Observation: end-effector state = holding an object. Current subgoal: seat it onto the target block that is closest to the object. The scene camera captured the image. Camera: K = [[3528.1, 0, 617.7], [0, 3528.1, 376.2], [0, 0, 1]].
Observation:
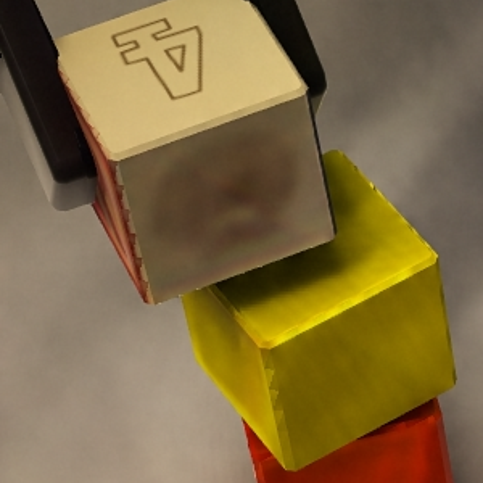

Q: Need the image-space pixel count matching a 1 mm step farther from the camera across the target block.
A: 4.7
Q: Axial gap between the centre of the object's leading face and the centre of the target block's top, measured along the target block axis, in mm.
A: 6 mm
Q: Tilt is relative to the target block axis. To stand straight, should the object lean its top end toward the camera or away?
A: toward
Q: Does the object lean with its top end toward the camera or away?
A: away
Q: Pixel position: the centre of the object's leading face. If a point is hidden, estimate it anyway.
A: x=210, y=215
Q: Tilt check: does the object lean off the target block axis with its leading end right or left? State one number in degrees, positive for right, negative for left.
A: 0.5
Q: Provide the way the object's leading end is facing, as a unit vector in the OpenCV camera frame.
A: [0.09, 0.71, 0.70]
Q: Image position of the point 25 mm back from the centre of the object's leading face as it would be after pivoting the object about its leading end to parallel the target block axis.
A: x=181, y=87
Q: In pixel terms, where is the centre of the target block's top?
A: x=300, y=243
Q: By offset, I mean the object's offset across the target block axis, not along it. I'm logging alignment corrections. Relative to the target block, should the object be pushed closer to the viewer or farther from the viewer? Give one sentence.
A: It should be pushed closer to the viewer.
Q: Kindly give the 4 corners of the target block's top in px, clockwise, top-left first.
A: x=160, y=229, x=337, y=142, x=443, y=256, x=262, y=349
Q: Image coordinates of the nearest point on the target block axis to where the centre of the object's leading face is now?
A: x=295, y=215
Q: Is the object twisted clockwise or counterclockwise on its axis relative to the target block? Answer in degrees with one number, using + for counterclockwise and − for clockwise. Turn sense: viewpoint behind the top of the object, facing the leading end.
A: -8.6
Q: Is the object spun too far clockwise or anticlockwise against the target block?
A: clockwise
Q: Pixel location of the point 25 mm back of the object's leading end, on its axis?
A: x=179, y=83
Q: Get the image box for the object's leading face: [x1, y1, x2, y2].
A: [82, 123, 340, 312]
